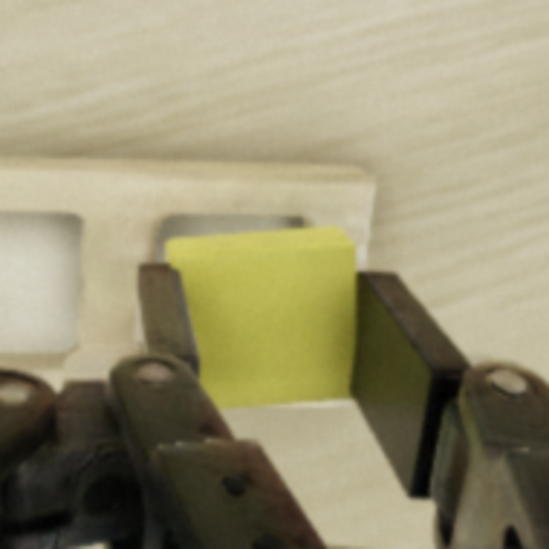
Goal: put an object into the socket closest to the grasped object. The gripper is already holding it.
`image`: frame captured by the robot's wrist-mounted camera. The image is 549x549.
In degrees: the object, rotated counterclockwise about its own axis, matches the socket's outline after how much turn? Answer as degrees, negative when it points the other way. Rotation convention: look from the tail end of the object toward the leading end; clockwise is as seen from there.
-7

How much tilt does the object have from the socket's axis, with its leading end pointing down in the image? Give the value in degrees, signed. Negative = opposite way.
-2

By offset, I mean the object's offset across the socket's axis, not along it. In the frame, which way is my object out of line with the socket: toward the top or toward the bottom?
top

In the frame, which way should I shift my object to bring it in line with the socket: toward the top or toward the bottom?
bottom

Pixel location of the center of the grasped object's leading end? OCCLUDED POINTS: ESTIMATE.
(254, 307)

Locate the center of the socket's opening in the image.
(233, 293)

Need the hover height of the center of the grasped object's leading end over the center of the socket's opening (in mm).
32.5

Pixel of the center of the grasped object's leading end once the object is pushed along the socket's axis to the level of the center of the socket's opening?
(214, 255)
